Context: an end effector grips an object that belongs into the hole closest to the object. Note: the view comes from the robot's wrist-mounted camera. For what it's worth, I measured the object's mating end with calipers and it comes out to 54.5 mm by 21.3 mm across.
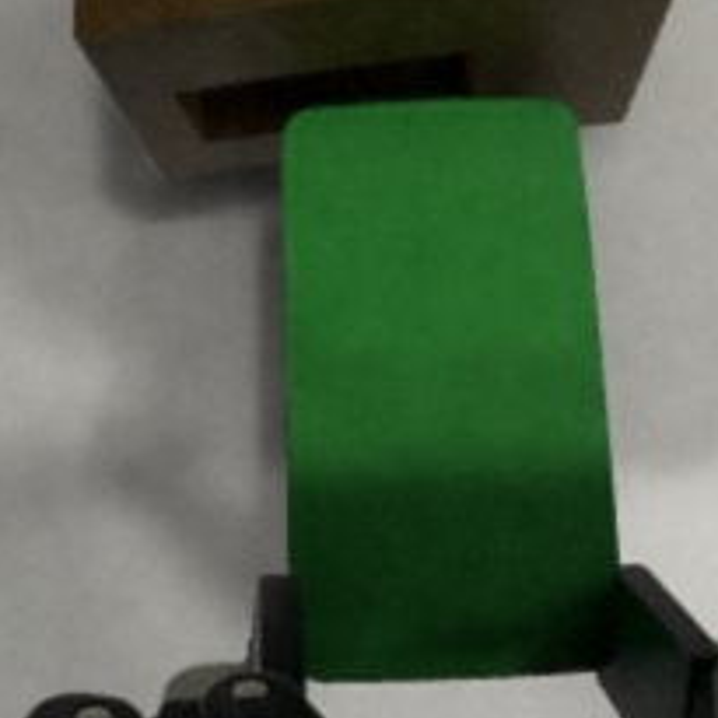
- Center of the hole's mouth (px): [330, 98]
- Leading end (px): [428, 125]
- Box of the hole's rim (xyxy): [173, 51, 479, 144]
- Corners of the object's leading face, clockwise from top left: [295, 106], [561, 94], [549, 145], [308, 156]
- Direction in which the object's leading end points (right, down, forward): [-0.03, -0.98, 0.18]
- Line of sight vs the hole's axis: 62 deg
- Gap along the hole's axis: 4.9 mm
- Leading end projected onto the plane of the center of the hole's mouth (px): [425, 103]
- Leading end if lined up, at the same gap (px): [333, 121]
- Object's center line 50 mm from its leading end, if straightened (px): [466, 375]
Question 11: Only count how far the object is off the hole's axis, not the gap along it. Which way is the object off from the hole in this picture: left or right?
right
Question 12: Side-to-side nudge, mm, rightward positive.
-17.8 mm
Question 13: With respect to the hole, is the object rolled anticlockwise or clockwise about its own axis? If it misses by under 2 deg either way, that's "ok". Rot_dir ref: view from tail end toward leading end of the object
ok
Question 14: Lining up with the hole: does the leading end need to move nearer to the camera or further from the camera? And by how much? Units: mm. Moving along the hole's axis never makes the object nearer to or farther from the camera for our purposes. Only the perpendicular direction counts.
Nearer, 7.3 mm
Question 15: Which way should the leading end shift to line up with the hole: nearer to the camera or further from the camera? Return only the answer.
Nearer
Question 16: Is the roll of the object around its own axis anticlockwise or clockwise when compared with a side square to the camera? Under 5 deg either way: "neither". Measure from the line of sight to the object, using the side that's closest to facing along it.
neither
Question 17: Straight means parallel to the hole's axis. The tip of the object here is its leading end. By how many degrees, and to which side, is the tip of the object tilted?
4° to the right
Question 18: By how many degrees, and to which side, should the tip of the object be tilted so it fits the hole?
4° to the left
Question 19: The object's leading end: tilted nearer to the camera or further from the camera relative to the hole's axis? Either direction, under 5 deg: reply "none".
none
